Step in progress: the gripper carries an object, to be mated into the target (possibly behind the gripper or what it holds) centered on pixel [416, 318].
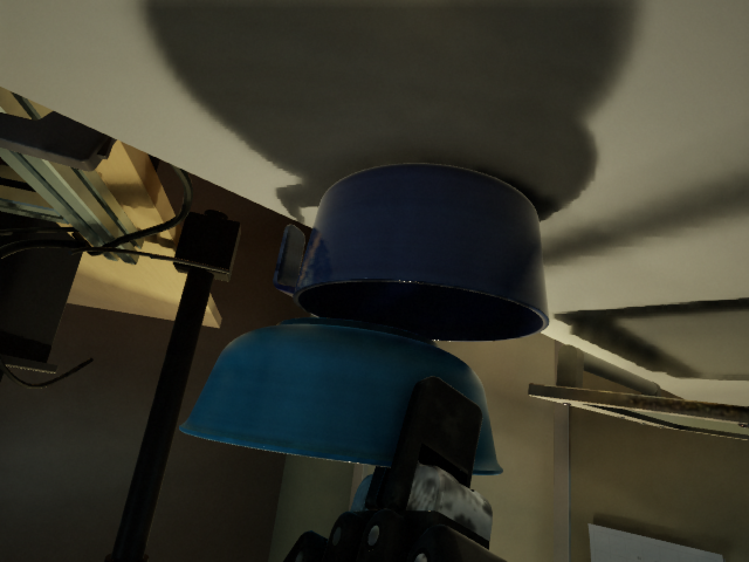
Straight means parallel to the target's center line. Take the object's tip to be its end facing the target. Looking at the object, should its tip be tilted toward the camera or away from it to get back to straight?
toward
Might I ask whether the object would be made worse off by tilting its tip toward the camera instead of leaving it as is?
No
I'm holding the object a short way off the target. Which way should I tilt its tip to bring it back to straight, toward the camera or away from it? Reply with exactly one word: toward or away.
toward
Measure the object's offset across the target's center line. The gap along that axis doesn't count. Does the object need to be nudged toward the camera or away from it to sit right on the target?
Away from it
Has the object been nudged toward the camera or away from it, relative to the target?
Toward it
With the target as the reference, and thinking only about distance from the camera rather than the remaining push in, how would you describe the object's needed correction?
Further from the camera
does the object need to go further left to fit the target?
no
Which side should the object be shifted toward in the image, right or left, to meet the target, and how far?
Right, 23.6 mm
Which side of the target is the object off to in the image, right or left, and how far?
Left, 23.6 mm
